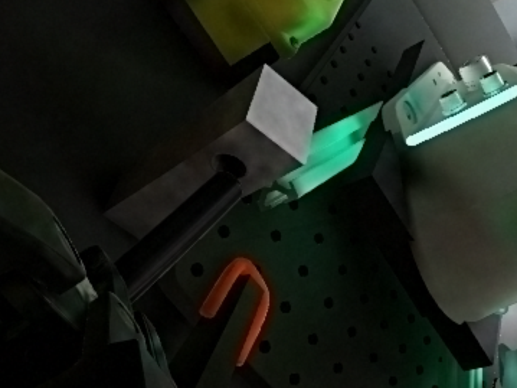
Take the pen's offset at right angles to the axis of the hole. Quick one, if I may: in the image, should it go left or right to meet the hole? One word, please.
left
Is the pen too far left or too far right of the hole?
right
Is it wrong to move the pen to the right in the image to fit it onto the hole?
Yes
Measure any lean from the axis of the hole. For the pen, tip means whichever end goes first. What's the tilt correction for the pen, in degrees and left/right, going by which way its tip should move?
21.3° left
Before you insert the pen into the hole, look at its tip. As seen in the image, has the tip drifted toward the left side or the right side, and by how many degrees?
The right side, 21.3 degrees
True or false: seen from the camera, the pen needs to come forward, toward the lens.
True
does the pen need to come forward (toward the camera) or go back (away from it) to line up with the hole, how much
forward, 1.1 mm
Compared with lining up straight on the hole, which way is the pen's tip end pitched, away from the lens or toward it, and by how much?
Away from the lens, 3.8°
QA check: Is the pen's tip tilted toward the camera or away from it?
The tip is tilted 3.8° away from the camera.
